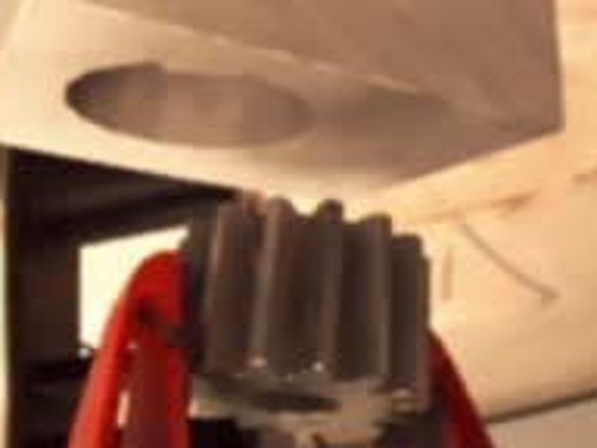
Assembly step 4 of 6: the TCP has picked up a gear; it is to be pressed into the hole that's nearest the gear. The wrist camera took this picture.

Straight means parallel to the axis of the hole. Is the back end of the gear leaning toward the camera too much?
Yes
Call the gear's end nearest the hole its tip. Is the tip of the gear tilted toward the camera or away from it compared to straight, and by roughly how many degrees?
Away from the camera, 16.6°
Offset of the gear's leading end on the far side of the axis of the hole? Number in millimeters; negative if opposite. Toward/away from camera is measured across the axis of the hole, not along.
+5
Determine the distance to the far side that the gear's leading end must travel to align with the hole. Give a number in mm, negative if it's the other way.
-5
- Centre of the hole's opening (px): [189, 112]
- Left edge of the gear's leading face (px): [179, 242]
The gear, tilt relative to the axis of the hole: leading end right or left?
Right
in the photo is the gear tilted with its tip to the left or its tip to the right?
right
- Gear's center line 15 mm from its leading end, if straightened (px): [299, 346]
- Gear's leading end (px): [304, 257]
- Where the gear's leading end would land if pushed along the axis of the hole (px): [310, 129]
